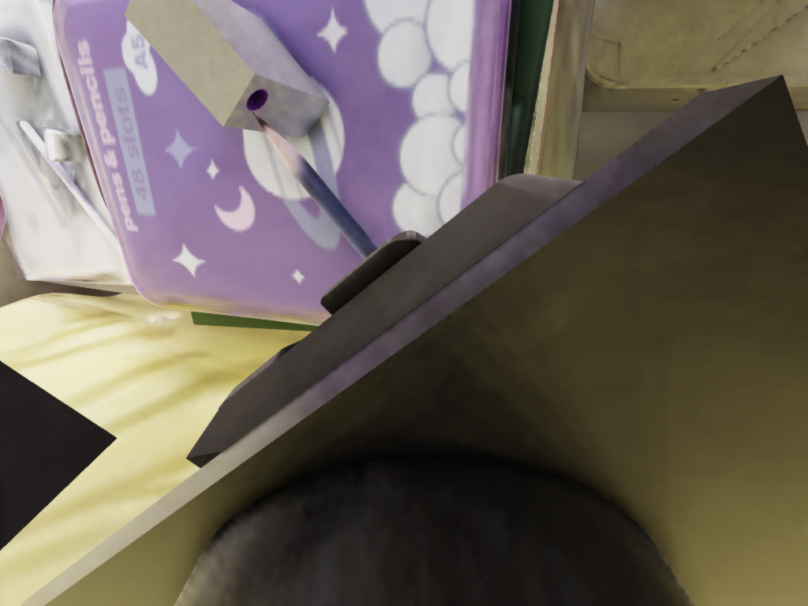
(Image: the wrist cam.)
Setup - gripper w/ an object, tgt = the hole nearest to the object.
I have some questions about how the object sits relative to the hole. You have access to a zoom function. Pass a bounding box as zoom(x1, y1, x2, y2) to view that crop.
zoom(210, 70, 320, 180)
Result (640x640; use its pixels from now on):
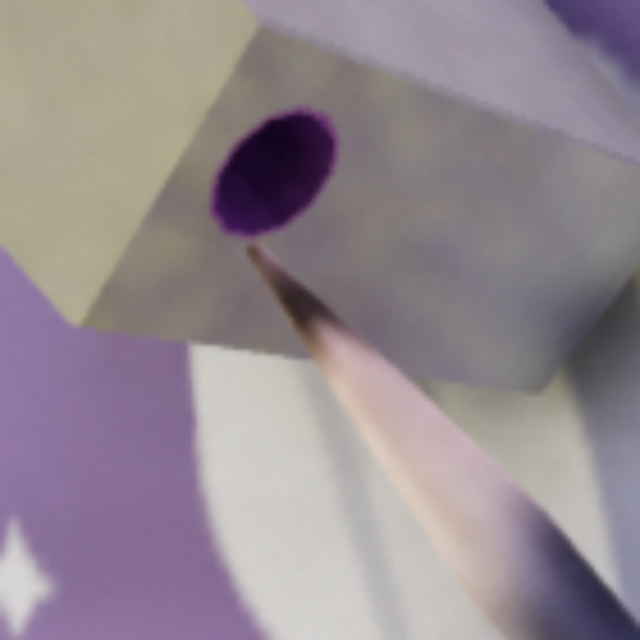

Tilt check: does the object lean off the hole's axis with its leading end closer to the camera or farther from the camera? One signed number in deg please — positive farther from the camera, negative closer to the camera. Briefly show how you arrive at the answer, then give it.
If it were straight, the object would be seen about 60° from end-on
It's seen about 64° from end-on
Its tail end leans 64 - 60 = 4° farther from the camera, so its leading end points closer to the camera
Answer: -4

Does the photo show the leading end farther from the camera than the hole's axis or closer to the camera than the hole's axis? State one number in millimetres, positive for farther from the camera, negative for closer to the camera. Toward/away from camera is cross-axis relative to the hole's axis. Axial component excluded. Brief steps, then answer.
Leading end at (253, 248), hole at (275, 174)
Gap along the axis ≈ 1.9 mm
Pushed straight in, it lands at (230, 222)
Its miss has a component of 3.4 px farther from the camera
Scale that way ≈ 10.61 px/mm
Offset = 3.4 / 10.61 = 0.3 mm
Answer: 0.3
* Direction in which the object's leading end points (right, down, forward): [-0.64, -0.75, -0.16]
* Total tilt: 3°
